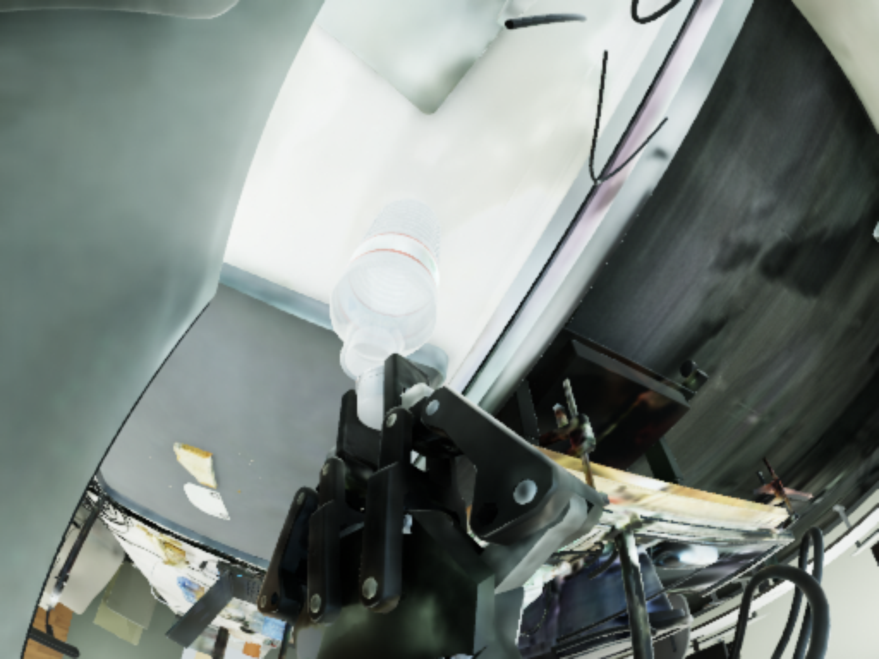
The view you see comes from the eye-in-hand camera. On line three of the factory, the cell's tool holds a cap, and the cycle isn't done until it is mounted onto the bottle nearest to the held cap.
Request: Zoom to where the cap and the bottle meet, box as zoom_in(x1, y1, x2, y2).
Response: zoom_in(310, 310, 490, 490)
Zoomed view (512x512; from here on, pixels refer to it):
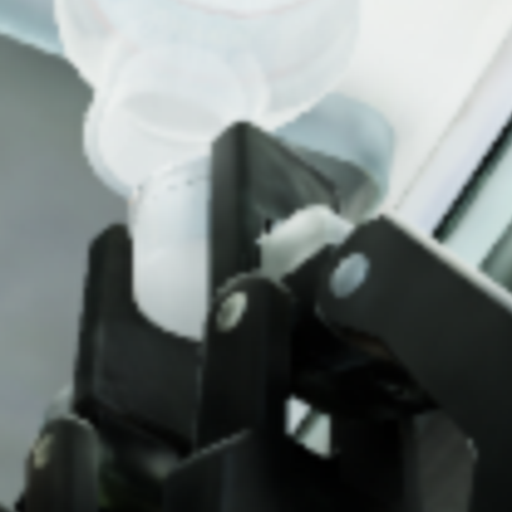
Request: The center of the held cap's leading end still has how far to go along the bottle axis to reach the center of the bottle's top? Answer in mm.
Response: 4 mm
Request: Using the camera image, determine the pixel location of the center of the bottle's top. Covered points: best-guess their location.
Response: x=165, y=147
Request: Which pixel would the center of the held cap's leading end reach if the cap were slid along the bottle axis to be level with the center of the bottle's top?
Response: x=215, y=200
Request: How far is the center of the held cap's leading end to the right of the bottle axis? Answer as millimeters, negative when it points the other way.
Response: 10
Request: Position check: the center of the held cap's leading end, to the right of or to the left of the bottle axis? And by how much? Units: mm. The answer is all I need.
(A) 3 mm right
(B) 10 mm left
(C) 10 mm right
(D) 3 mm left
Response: C
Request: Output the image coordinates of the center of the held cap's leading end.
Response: x=212, y=215
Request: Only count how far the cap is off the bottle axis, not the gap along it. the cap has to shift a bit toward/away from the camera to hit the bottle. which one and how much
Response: toward, 8 mm
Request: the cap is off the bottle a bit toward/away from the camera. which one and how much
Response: away, 8 mm
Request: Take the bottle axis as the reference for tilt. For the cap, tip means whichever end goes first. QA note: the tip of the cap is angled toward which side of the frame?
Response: Left
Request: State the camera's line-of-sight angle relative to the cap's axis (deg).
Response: 45°
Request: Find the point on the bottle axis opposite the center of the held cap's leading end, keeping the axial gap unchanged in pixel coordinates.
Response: x=161, y=162
